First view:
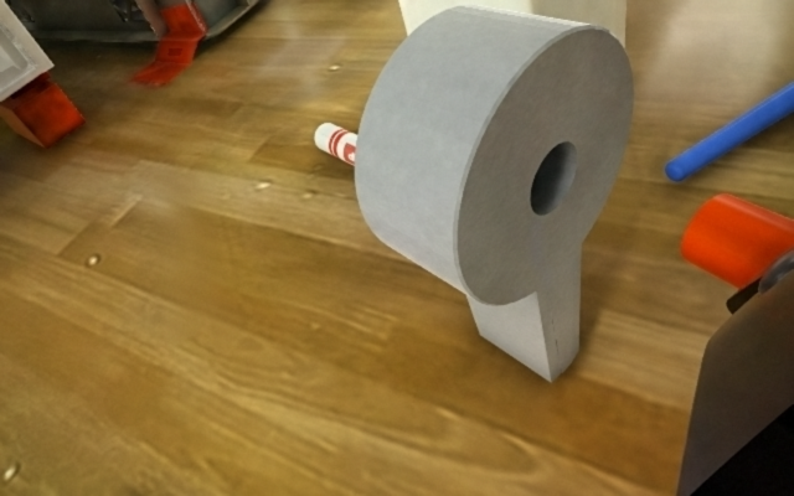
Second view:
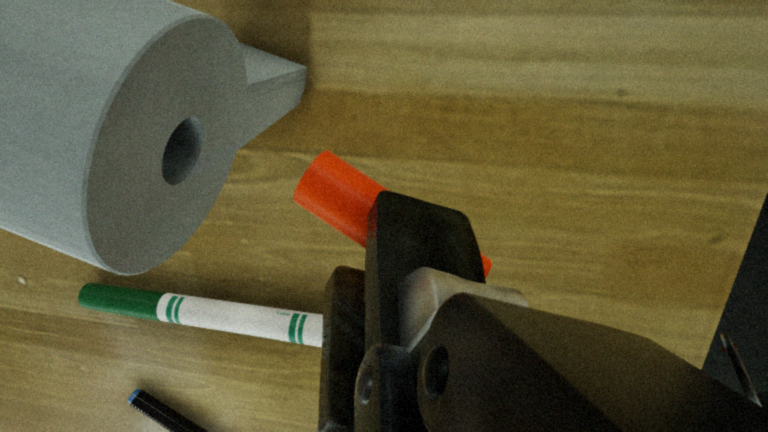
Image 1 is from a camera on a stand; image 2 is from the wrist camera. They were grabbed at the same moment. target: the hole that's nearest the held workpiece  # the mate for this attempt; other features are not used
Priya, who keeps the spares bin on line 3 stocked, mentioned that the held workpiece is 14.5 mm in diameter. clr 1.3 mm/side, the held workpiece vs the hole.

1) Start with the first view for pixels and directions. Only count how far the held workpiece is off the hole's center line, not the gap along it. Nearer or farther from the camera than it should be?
farther
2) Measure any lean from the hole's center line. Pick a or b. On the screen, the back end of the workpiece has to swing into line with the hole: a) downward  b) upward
b
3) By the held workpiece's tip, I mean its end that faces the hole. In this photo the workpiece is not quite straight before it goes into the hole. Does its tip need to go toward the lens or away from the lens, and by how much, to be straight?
Toward the lens, 12°
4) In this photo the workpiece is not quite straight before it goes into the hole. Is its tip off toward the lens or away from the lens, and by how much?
Away from the lens, 12°
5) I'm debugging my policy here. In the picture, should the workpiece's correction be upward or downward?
Downward
